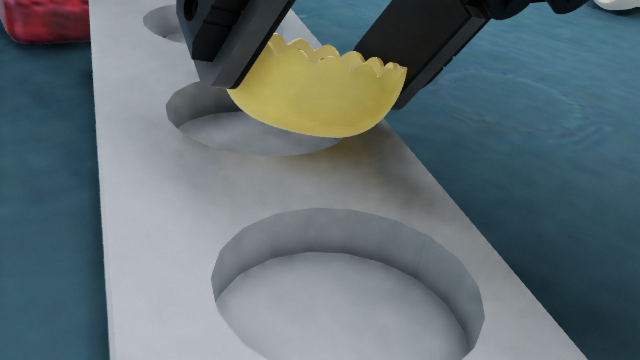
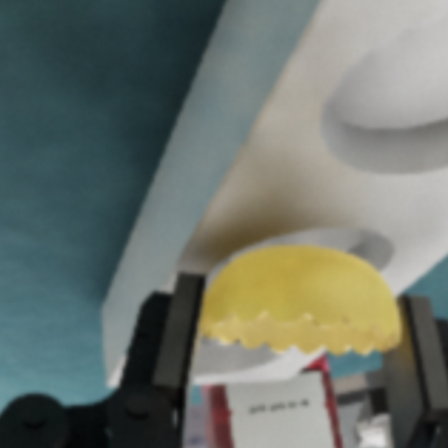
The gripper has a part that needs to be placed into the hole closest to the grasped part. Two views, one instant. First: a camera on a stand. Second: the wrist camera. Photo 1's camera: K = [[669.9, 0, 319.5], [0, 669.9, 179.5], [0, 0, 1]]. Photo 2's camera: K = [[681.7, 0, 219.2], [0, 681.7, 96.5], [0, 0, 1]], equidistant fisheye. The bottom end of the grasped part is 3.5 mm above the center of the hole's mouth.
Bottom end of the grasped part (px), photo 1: (298, 124)
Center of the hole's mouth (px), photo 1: (260, 111)
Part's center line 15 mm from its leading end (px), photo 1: (311, 66)
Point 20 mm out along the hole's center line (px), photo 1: (265, 41)
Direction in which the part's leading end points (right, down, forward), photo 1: [-0.22, 0.94, 0.25]
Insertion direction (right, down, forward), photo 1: [-0.12, 0.86, 0.50]
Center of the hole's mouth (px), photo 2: (301, 272)
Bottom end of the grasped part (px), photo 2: (305, 259)
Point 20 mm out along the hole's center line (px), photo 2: (315, 343)
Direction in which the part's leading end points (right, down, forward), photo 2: [0.11, -0.87, 0.47]
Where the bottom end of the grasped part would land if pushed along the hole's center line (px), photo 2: (302, 246)
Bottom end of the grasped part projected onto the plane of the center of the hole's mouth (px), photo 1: (297, 136)
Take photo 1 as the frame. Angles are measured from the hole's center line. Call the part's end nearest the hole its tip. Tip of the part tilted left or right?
Left
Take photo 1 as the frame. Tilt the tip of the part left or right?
Right
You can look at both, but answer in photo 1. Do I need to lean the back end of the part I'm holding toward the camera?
Yes.
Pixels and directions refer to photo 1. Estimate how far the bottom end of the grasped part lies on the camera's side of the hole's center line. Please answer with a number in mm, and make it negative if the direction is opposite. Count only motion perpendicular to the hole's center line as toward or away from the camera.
12.8
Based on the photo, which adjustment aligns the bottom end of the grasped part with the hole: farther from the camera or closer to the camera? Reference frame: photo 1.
Farther
